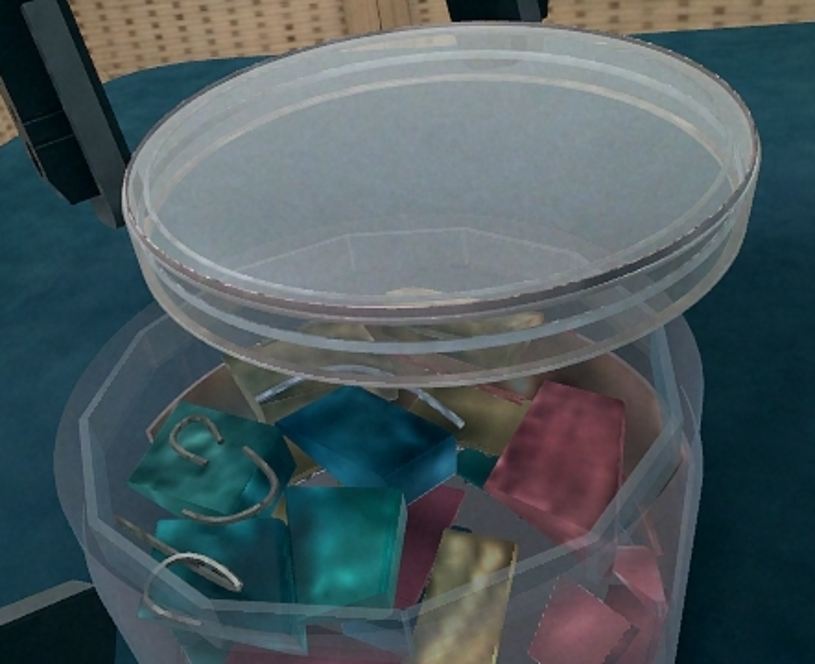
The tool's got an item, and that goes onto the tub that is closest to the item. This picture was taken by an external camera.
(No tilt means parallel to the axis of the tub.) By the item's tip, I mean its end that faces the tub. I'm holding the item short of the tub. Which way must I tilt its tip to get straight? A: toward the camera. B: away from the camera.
A
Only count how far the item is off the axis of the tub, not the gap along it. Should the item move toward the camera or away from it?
toward
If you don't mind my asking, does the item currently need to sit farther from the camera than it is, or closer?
closer
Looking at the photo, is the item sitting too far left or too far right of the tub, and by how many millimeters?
Too far right, 14.5 mm
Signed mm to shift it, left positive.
14.5 mm
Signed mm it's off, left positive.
-14.5 mm
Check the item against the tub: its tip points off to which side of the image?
Left
